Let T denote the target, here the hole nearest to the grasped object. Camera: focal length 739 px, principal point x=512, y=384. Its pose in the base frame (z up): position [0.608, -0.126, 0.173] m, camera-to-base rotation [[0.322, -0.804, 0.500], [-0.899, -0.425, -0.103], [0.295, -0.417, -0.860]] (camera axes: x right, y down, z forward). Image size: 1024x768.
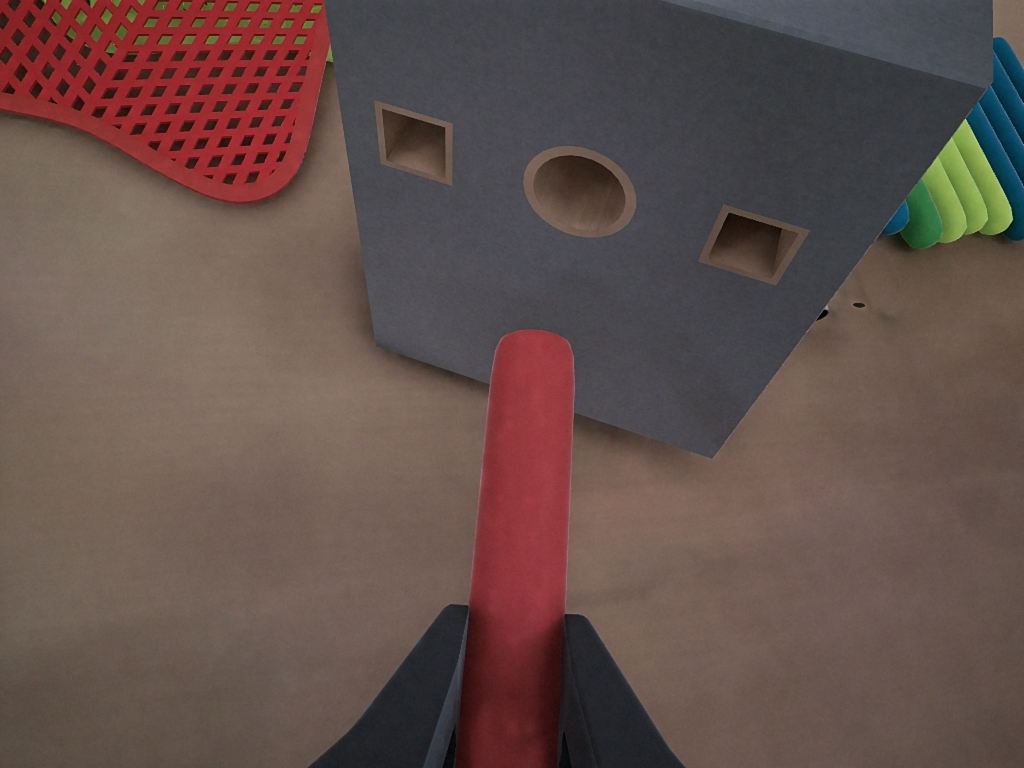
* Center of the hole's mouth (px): x=578, y=194
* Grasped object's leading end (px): x=535, y=343
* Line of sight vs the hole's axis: 45 degrees
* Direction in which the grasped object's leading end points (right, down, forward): [0.07, -0.94, 0.34]
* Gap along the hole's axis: 27.8 mm
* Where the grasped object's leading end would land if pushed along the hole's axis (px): x=583, y=221
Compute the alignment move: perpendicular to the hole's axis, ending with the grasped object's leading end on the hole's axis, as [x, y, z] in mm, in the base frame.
[0.0, 3.1, 5.3]
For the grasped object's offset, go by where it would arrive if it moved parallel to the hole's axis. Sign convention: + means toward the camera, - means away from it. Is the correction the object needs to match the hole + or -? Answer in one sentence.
The correction is +.
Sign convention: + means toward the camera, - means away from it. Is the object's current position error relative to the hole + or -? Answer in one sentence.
The error is -.
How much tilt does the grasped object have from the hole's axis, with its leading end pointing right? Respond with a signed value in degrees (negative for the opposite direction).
-16
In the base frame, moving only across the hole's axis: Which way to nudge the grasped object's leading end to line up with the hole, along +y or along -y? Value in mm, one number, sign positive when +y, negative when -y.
3.1
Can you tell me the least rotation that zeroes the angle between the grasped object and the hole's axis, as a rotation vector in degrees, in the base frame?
[0, 7, -17]
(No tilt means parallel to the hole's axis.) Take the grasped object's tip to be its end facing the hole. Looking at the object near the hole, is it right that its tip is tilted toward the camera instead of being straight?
Yes
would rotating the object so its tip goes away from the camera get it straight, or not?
yes
